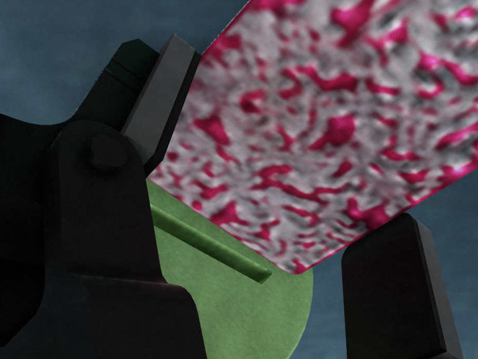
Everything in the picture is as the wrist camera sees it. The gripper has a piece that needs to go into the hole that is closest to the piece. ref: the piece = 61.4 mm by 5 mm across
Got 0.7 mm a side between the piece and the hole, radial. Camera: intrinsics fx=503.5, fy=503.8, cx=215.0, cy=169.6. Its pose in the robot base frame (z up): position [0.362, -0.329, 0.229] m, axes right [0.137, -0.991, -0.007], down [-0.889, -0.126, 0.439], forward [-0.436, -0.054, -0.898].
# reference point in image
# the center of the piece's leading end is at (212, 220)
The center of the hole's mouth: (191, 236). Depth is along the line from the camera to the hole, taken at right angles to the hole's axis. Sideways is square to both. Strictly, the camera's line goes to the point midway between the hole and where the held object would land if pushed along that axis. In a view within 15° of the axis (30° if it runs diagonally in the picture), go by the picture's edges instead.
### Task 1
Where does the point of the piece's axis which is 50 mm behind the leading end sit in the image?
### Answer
(362, 98)
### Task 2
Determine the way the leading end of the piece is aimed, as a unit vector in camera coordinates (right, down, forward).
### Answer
[-0.61, 0.55, 0.57]
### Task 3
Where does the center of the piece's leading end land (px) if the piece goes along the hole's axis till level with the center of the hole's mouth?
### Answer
(165, 258)
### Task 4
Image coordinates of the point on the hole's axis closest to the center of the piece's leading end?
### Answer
(239, 196)
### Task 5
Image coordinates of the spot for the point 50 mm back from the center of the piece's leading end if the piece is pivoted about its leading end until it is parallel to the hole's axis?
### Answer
(342, 115)
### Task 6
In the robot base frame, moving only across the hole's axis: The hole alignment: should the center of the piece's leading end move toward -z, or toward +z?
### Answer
-z
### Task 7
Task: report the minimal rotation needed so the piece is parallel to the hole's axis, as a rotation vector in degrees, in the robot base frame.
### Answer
[-8, -10, 5]
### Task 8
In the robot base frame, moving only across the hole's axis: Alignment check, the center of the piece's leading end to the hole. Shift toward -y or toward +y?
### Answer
-y
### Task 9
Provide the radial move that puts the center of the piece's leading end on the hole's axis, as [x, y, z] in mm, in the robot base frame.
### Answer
[2.4, -7.1, -10.0]
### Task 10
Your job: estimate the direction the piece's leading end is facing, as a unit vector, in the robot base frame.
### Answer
[-0.82, 0.50, -0.27]
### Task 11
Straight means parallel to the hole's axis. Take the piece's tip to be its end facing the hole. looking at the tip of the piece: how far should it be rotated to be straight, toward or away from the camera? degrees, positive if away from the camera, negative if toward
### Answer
+13°
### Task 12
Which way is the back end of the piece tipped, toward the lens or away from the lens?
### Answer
Away from the lens
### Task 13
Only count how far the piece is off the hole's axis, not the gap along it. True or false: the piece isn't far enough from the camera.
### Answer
True
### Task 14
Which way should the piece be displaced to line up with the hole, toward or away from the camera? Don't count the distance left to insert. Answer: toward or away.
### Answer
away
